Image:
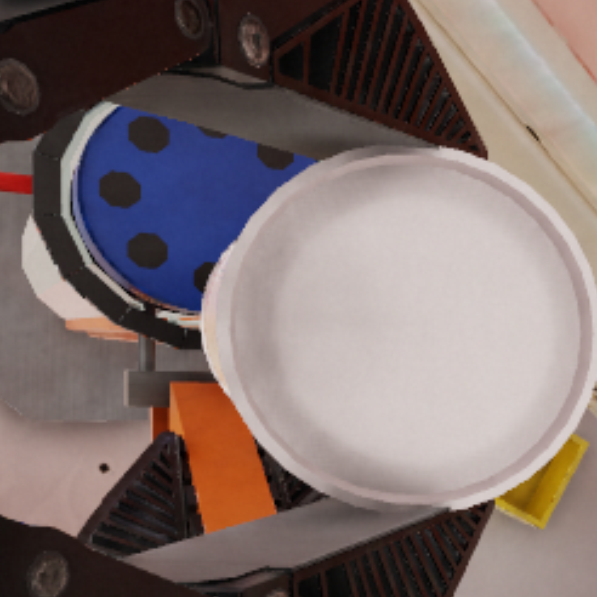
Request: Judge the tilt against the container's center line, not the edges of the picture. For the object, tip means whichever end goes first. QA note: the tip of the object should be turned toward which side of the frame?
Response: Left
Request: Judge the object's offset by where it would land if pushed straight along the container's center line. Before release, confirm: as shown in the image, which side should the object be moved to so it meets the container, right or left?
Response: Left
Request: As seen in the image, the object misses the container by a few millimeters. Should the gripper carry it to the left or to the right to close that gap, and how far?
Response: To the left, 21.7 mm
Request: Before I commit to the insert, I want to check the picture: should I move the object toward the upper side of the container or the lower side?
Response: Move it toward the upper side in the picture.
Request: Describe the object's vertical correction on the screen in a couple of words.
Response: Move it up
